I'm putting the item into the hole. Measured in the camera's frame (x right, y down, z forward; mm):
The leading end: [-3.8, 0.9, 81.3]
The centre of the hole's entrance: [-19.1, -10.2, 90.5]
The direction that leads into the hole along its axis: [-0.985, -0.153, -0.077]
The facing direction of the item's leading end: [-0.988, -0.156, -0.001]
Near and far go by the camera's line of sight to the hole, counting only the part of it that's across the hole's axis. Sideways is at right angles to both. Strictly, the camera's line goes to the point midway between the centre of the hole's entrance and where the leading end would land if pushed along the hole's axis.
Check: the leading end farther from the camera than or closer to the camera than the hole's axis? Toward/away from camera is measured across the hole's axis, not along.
closer

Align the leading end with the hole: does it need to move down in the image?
no

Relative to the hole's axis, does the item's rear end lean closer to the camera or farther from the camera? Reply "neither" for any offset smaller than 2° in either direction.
closer
